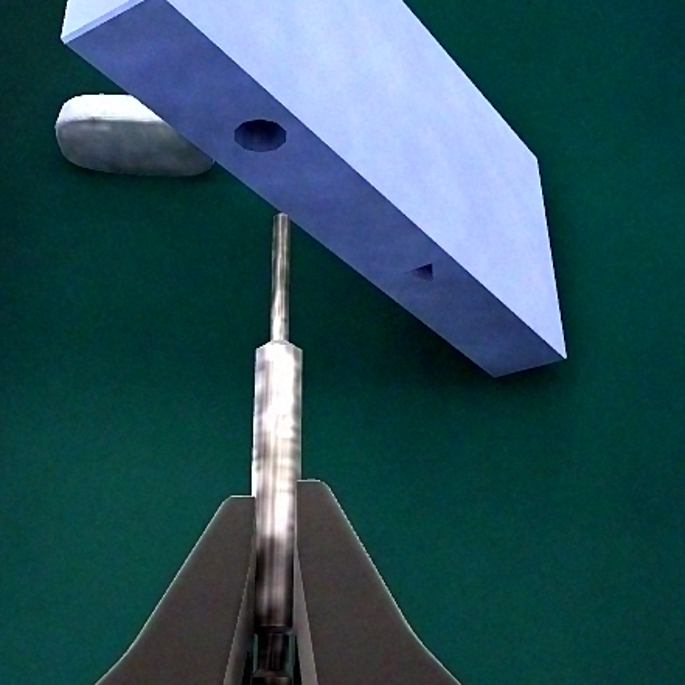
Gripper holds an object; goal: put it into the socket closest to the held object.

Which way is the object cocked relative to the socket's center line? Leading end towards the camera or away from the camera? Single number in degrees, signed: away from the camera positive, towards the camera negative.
-5.5
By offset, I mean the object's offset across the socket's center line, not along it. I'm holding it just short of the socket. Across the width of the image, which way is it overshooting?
To the right.
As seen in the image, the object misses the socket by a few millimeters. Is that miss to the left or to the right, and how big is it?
To the right, 3.3 mm
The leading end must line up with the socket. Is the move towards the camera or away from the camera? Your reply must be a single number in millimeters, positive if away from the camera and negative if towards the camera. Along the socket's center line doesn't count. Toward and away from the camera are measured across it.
+3.8
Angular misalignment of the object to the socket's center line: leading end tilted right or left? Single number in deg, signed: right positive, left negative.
-0.1
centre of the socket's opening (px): [260, 136]
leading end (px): [281, 215]
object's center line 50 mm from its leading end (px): [273, 622]
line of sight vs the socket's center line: 52.4°
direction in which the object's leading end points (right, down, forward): [0.01, -0.88, 0.47]
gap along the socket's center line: 15.9 mm
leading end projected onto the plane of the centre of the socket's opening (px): [283, 120]
